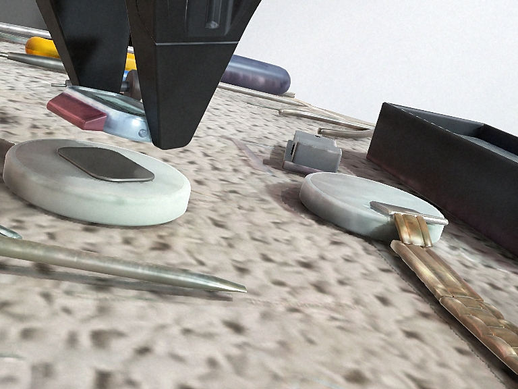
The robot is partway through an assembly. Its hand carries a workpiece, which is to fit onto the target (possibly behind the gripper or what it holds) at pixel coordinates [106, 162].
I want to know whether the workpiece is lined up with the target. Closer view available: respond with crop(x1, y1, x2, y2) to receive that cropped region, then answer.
crop(0, 20, 230, 250)
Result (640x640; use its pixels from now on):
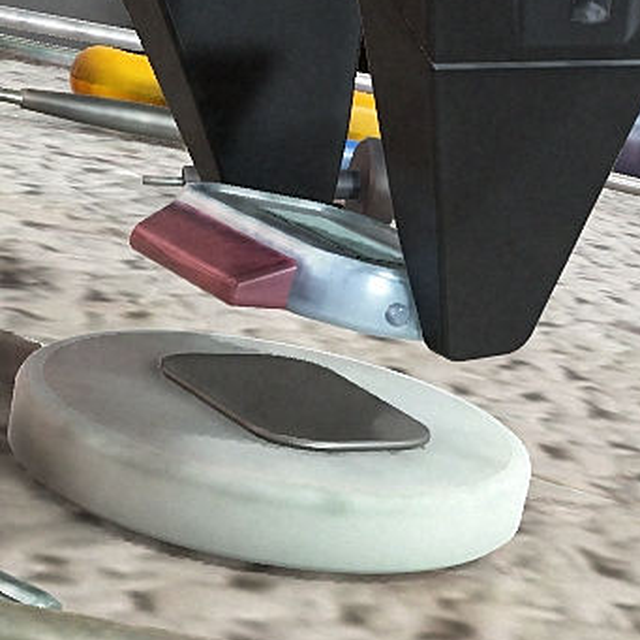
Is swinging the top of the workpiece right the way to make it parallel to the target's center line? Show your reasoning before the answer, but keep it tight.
Bottom at [329, 299]
10 mm back along its center line: [352, 210]
If it were straight, that would be at [346, 209]
The difference has a component of 6.3 px right
At about 9.56 px/mm, that's 6.3 / 9.56 = 0.7 mm
Its top leans asin(0.7 / 10) = 4° that way, so its bottom points left
Answer: no
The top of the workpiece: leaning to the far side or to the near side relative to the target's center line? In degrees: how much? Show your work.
If it were straight, the workpiece would be seen about 77° from end-on
It's seen about 80° from end-on
Its top leans 80 - 77 = 3° to the far side, so its bottom points to the near side
Answer: 3° to the far side
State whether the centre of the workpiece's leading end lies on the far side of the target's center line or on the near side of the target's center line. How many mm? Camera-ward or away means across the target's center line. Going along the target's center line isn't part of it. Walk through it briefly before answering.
Bottom at [329, 299], target at [296, 395]
Gap along the axis ≈ 12.3 mm
Pushed straight on, it lands at [308, 405]
Its miss has a component of 8.2 px to the near side
Scale that way ≈ 2.51 px/mm
Offset = 8.2 / 2.51 = 3.3 mm
Answer: 3.3 mm to the near side
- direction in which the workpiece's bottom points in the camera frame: [-0.30, 0.93, 0.21]
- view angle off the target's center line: 74°
